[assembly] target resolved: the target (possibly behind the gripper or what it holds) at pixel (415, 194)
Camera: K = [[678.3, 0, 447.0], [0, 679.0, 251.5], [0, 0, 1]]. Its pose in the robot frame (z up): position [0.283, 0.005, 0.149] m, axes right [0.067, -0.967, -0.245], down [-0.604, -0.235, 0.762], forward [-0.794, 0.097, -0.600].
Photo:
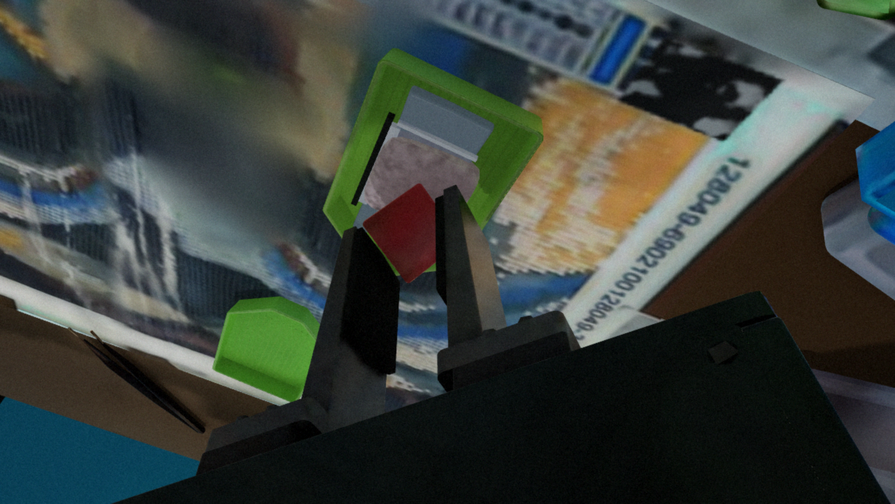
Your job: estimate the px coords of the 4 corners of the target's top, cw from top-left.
(389, 141), (477, 182), (439, 240), (360, 205)

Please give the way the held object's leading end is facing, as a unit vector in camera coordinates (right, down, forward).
[0.10, -0.40, 0.91]

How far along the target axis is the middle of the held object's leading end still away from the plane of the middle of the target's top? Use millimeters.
12 mm

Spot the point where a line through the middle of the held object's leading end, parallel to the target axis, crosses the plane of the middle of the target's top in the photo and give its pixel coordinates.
(424, 204)

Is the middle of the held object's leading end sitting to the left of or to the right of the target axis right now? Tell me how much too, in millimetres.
Right, 4 mm

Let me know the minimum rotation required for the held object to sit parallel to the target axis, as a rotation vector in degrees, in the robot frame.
[-5, -28, 0]

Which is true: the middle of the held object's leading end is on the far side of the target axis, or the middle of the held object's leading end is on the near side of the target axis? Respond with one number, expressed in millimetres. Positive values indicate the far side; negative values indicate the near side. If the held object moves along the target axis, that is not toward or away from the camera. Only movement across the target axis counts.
+3

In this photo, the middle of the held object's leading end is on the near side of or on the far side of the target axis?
Far side

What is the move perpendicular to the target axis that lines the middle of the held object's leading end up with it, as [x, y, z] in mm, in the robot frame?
[3.4, 3.0, 0.0]

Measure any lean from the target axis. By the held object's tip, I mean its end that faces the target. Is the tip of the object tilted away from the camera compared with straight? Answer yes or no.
yes

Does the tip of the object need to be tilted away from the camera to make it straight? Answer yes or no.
no

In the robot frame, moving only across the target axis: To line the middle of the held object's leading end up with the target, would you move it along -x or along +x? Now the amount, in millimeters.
+x, 3 mm
